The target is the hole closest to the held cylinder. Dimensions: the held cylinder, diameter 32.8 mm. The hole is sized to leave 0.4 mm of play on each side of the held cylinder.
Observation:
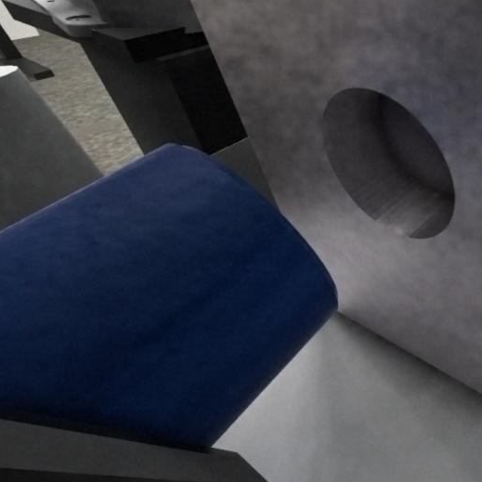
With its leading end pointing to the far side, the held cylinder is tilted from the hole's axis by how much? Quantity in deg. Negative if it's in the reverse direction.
-5
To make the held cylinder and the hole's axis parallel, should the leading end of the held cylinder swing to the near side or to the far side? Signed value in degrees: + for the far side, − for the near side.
5
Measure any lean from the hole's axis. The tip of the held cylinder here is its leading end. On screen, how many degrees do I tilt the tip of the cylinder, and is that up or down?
5°, down
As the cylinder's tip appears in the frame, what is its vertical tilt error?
Tip tilted up
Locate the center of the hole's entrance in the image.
(384, 170)
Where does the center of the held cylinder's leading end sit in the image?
(258, 233)
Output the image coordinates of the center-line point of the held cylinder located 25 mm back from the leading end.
(60, 388)
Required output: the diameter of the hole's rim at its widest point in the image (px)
174 px
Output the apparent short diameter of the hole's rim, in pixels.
101 px
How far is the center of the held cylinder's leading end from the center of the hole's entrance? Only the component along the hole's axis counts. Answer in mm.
26 mm
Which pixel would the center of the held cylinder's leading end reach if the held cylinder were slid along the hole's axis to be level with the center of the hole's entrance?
(377, 156)
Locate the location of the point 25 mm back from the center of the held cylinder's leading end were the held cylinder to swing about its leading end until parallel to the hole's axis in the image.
(39, 376)
